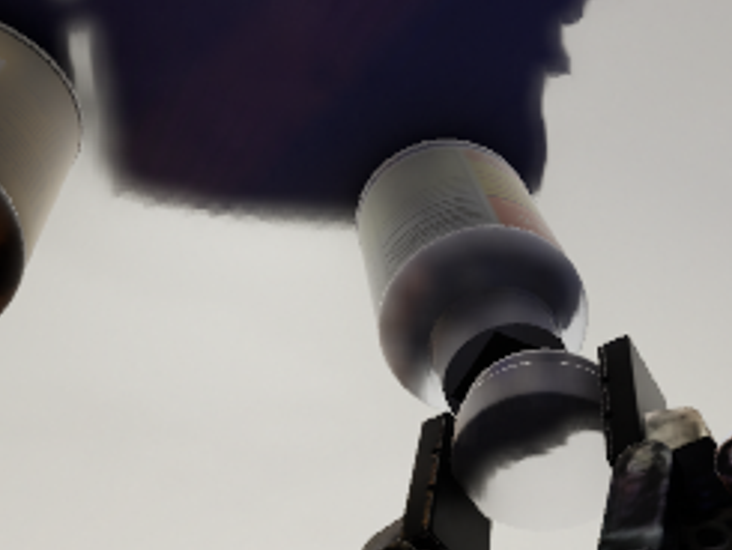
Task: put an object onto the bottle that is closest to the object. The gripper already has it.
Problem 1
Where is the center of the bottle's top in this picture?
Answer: (508, 379)

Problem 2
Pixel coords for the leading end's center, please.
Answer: (545, 415)

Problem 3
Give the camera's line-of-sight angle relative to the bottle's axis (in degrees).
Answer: 38°

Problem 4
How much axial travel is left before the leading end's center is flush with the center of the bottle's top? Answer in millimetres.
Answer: 19.5 mm

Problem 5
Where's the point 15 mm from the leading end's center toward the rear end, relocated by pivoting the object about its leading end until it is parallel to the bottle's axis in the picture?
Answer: (564, 458)

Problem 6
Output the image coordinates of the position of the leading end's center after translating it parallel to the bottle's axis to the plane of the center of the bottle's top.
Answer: (524, 367)

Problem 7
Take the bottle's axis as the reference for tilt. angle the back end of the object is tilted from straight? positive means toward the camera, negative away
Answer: +4°

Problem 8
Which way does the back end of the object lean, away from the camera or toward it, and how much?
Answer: Toward the camera, 4 degrees.

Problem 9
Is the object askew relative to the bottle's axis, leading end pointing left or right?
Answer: Right

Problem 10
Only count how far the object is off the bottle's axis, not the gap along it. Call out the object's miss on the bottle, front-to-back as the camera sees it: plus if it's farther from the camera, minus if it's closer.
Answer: -1.4 mm

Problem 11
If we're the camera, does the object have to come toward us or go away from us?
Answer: away from us
